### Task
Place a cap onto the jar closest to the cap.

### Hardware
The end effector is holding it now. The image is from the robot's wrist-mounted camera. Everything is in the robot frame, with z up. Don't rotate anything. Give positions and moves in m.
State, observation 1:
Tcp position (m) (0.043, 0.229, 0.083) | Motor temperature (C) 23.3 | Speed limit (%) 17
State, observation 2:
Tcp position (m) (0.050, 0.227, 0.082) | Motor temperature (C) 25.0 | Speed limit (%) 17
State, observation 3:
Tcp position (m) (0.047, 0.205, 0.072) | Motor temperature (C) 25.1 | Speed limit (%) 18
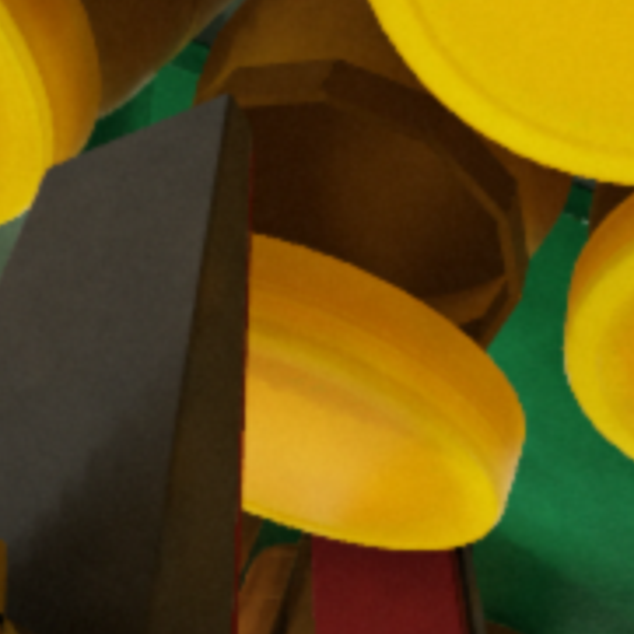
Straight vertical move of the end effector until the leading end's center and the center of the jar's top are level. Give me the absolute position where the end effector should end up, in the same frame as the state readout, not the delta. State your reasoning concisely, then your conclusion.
Now at (0.047, 0.205, 0.072)
Move by (0.000, 0.000, -0.016)
x: 0.047 + 0.000 = 0.047
y: 0.205 + 0.000 = 0.205
z: 0.072 - 0.016 = 0.056
Final answer: (0.047, 0.205, 0.056)

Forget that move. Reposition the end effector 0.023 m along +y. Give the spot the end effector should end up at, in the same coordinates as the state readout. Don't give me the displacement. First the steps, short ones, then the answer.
Now at (0.047, 0.205, 0.072)
Move by (0.000, 0.023, 0.000)
x: 0.047 + 0.000 = 0.047
y: 0.205 + 0.023 = 0.228
z: 0.072 + 0.000 = 0.072
Final answer: (0.047, 0.228, 0.072)

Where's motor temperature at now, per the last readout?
25.1 C
